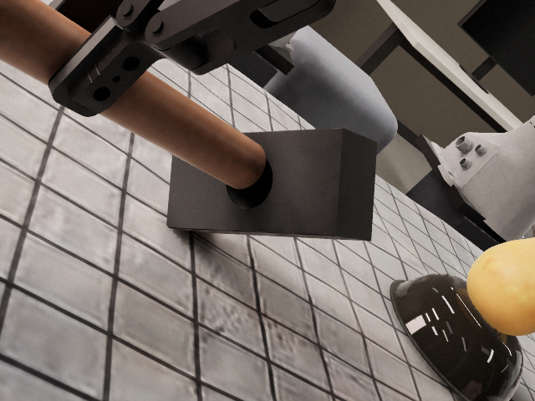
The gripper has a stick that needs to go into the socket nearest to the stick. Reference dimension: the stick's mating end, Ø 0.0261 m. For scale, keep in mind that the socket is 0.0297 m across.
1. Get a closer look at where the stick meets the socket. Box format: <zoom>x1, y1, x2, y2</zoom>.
<zoom>110, 60, 320, 270</zoom>
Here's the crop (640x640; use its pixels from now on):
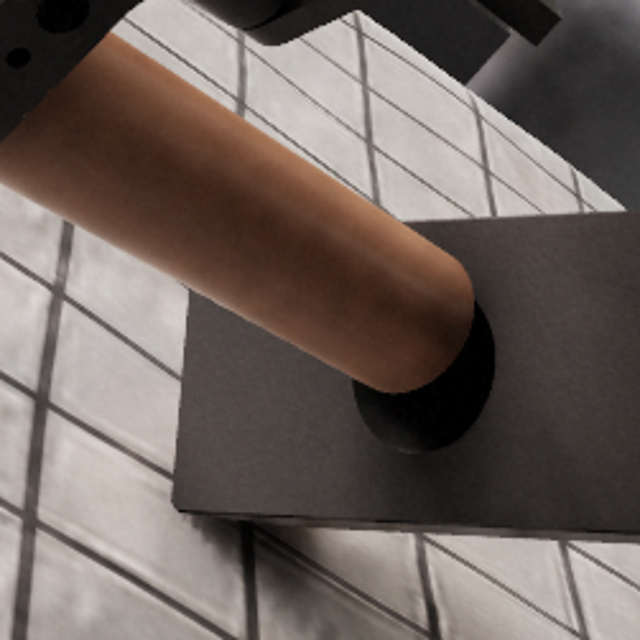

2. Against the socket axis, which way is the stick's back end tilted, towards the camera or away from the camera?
Away

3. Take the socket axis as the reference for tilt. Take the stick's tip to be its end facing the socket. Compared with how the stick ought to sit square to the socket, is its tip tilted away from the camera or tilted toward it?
Toward it

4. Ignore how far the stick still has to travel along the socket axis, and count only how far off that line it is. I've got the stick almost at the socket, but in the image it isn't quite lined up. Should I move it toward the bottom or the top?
bottom

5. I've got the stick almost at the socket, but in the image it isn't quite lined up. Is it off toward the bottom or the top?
top

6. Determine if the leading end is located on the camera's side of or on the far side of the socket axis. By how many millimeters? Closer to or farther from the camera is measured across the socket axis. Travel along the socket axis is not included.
Far side, 2 mm

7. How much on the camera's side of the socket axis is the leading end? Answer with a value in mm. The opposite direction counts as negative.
-2

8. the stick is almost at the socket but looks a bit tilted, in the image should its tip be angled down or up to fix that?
its tip should be angled up.

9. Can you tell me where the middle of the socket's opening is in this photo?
(422, 366)

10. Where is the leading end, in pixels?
(412, 322)

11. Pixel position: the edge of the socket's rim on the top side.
(442, 281)

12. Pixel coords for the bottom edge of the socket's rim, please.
(401, 451)

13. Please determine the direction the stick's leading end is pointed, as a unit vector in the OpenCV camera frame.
[0.54, 0.31, 0.78]

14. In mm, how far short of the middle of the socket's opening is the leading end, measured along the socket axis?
3 mm

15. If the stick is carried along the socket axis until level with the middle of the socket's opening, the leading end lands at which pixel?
(422, 325)

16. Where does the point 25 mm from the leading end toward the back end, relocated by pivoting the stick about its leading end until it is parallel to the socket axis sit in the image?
(322, 299)

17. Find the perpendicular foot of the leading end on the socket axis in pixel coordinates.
(412, 363)
